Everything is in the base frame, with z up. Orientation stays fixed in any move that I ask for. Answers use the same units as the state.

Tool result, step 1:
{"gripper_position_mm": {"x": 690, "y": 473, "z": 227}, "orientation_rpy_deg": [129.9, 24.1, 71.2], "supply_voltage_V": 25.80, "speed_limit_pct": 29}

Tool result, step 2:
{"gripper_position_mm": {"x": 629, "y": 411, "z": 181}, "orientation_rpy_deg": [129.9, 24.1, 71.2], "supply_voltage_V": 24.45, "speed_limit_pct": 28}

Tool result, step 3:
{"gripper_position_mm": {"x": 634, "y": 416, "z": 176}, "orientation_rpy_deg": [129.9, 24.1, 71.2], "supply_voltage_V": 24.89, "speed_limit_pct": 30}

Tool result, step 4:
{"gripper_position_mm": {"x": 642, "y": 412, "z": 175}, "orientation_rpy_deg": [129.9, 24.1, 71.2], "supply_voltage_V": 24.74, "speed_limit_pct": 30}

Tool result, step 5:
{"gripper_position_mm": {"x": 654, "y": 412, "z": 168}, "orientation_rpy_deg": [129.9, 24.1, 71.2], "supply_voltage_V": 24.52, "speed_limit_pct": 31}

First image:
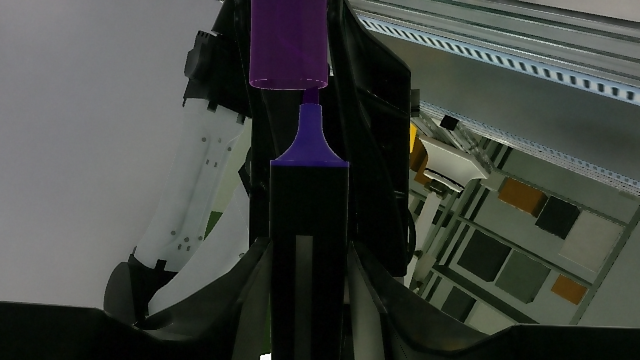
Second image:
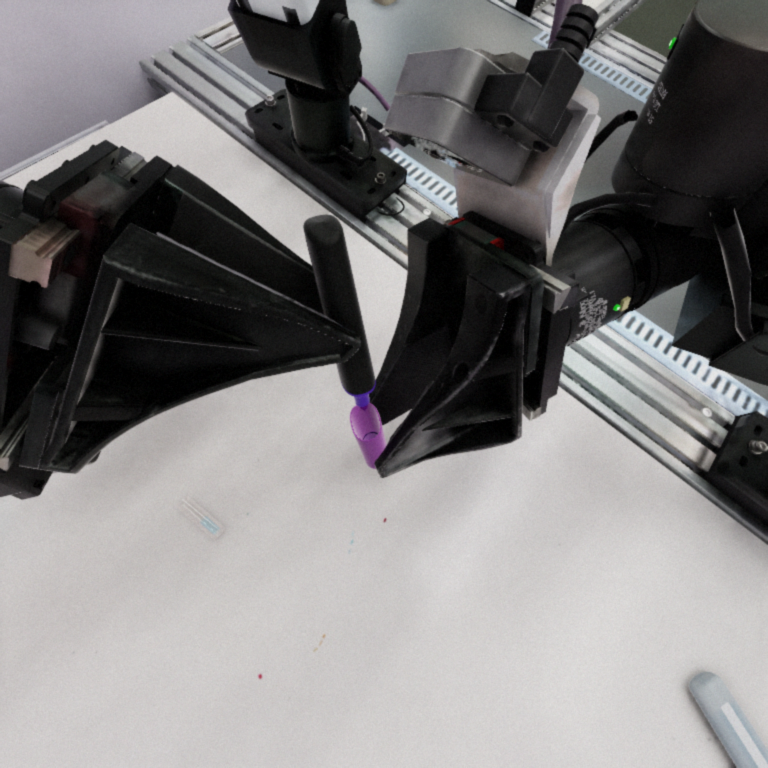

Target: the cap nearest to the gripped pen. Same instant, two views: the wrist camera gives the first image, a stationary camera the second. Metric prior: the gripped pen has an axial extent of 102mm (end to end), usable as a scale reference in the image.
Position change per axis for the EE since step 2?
{"x": 25, "y": 1, "z": -13}
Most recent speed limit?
31%
